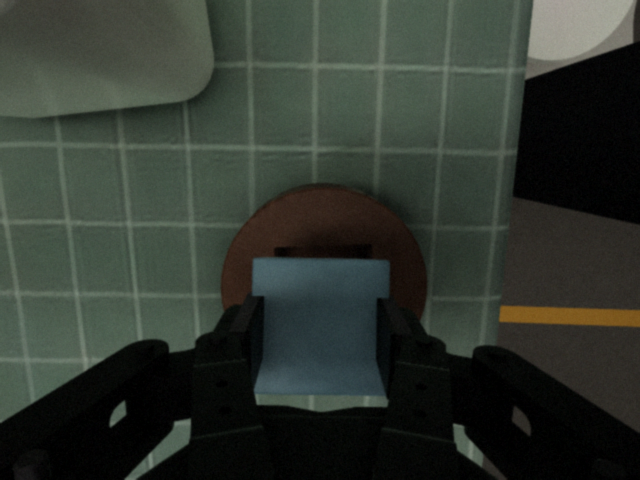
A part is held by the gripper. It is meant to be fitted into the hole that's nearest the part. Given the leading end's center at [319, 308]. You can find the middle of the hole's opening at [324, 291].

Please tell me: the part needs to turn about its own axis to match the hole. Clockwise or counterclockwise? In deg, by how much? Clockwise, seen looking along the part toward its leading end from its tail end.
Counterclockwise, 3.0°
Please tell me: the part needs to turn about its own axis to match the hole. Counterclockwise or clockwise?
Counterclockwise
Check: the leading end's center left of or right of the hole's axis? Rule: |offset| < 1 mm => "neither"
Left
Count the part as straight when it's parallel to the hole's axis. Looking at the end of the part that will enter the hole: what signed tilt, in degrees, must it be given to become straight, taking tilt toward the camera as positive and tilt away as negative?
14.7°
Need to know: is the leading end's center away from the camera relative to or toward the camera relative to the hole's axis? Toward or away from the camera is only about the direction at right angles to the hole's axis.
Toward
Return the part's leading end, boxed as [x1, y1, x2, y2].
[266, 257, 371, 360]
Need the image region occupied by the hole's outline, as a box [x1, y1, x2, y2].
[273, 243, 372, 336]
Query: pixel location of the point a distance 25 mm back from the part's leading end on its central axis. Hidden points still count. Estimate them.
[319, 316]
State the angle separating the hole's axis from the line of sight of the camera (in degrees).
19.7°
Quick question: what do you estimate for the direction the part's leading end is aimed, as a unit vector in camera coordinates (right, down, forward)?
[-0.01, 0.04, 1.00]
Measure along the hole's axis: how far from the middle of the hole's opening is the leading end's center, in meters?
0.033 m
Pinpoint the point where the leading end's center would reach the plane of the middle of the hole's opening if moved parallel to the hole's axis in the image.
[318, 287]
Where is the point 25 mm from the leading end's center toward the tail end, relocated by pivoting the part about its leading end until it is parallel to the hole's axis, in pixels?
[320, 330]
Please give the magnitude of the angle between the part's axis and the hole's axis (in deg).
14.7°
